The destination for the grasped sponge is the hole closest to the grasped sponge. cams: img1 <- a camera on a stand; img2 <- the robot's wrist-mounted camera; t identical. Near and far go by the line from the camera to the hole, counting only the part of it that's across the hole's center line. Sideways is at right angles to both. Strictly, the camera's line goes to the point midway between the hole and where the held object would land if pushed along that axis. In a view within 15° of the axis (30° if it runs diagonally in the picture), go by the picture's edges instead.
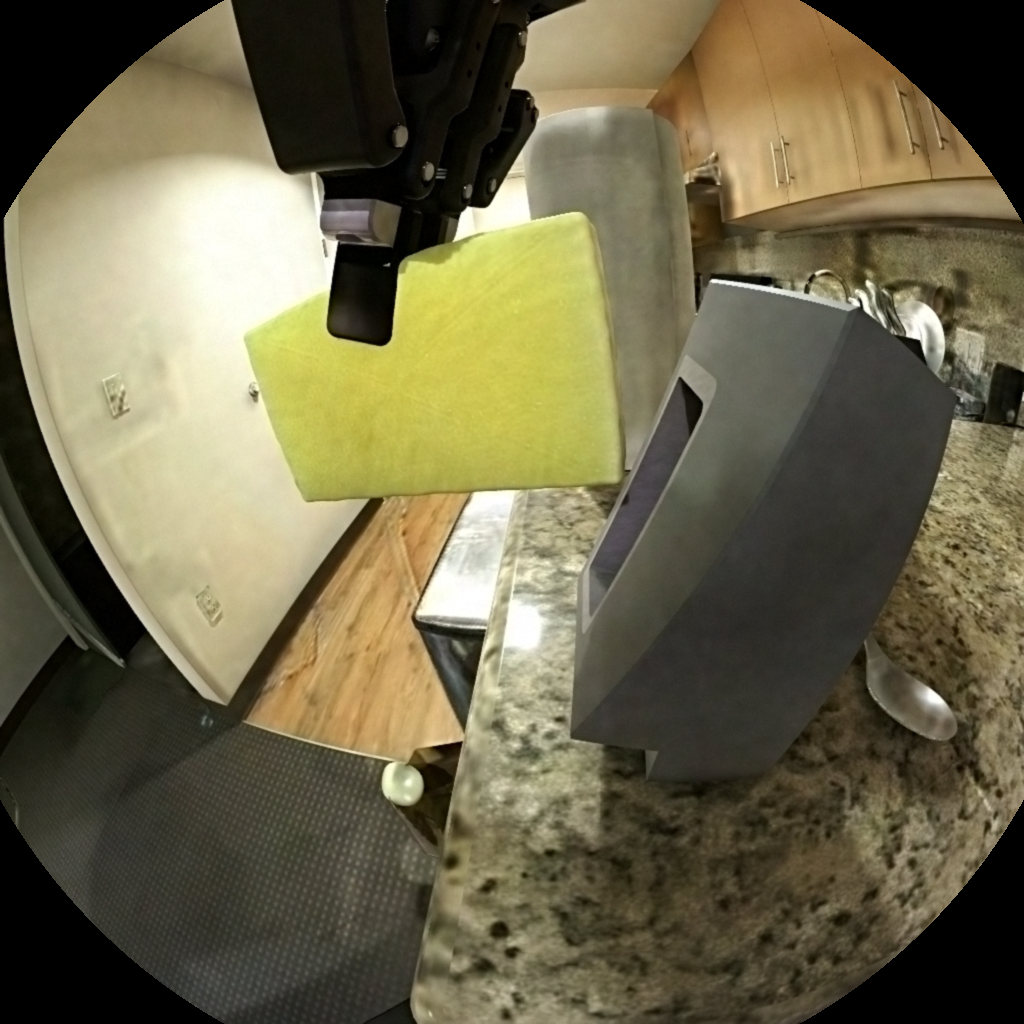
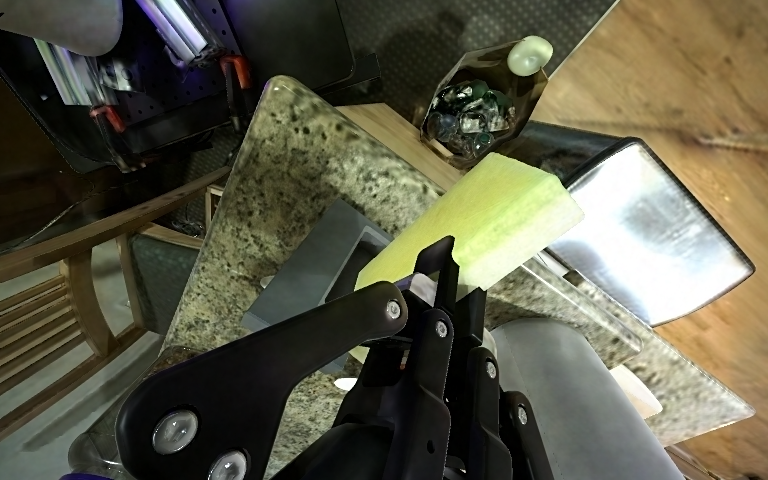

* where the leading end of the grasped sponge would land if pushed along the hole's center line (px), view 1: (684, 374)
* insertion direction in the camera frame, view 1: [0.96, 0.29, 0.03]
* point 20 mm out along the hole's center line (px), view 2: (373, 260)
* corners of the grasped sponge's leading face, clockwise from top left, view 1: (589, 211), (595, 223), (628, 451), (627, 485)
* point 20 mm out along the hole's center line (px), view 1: (567, 484)

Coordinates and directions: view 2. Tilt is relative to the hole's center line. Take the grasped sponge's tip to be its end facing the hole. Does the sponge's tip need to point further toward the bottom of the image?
No

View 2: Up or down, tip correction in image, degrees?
Up 5°
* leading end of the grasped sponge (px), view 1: (615, 348)
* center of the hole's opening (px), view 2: (360, 271)
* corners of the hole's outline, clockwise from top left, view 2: (365, 230), (389, 247), (354, 322), (322, 302)

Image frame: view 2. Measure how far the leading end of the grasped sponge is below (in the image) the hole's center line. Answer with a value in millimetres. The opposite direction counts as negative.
23.6

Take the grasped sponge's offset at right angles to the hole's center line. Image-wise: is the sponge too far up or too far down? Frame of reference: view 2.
Too far down
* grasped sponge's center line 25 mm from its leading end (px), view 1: (520, 359)
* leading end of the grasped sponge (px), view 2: (362, 314)
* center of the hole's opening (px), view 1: (635, 505)
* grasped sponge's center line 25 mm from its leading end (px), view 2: (391, 289)
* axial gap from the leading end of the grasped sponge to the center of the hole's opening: 19.5 mm
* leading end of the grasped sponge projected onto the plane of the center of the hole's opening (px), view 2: (349, 321)

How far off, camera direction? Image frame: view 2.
29.9 mm too close to the camera.

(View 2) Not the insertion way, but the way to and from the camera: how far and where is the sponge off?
29.9 mm too close to the camera

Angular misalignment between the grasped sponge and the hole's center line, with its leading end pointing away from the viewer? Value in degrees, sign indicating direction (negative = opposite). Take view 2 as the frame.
-27

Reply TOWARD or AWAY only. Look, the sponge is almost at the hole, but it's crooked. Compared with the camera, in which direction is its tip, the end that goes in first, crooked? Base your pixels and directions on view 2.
TOWARD

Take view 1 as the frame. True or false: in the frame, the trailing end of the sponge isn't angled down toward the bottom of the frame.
False

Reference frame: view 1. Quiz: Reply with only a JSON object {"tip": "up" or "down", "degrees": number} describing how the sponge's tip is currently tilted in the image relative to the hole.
{"tip": "up", "degrees": 23}
